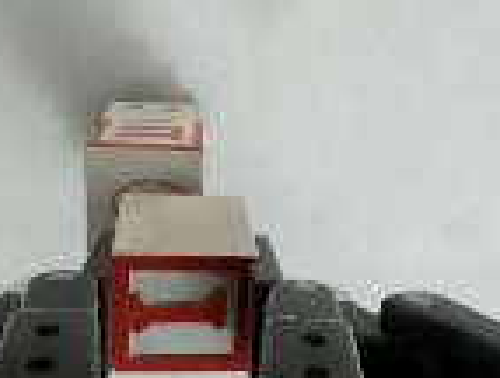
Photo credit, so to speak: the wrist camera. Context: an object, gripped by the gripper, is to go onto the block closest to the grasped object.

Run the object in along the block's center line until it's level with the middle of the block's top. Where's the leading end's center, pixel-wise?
(182, 239)

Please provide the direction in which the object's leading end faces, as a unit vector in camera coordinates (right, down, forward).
[-0.08, -0.42, 0.90]

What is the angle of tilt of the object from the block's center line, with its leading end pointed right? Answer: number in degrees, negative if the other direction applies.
-4

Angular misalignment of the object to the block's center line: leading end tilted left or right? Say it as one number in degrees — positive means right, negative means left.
-4

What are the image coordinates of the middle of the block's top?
(143, 202)

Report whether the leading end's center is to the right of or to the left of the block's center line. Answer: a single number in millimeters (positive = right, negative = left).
+11.6

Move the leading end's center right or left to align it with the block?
left

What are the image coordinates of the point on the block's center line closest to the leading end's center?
(141, 209)

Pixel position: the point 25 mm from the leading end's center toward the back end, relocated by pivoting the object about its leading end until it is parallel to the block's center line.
(177, 294)

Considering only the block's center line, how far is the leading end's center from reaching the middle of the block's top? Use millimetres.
Can't tell exactly at this size: probably 0 to 17 mm. A closer look would settle it.

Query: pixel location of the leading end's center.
(181, 247)

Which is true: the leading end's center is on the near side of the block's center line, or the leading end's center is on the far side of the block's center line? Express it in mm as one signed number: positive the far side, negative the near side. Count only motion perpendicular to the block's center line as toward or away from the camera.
+8.1

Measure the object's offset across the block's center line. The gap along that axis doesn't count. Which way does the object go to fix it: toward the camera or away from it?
Toward the camera, 8.1 mm.
